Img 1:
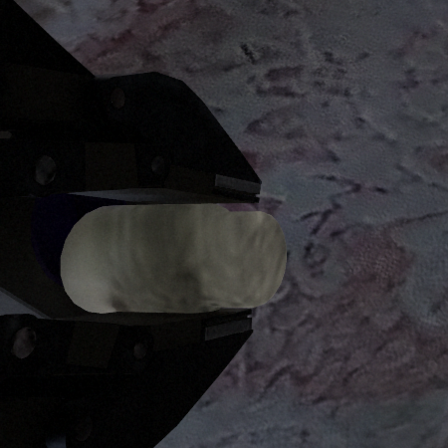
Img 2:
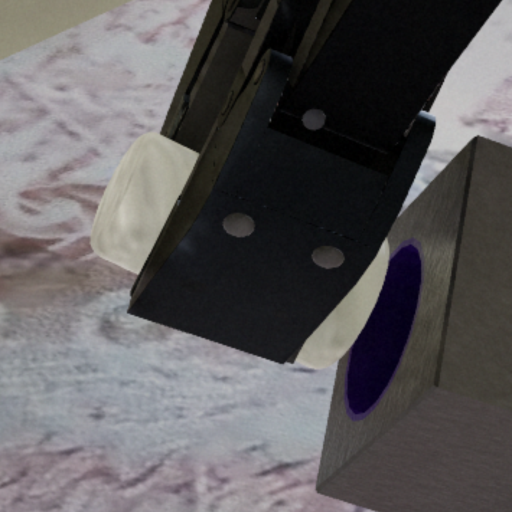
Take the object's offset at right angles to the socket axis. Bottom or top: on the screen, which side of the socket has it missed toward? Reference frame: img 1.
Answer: bottom

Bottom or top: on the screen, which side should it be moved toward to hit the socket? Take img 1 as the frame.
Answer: top

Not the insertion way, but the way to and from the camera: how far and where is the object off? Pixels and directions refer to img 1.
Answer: 1.9 mm too far from the camera

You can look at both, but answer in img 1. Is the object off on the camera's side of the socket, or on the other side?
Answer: the other side

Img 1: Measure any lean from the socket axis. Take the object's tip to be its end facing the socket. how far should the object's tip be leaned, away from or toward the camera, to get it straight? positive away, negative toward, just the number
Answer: -6.7°

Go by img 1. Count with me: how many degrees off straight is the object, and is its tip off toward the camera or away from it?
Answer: 6.7 degrees, away from the camera.

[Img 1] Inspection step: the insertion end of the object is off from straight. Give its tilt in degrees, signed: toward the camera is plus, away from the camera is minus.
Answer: -6.7°
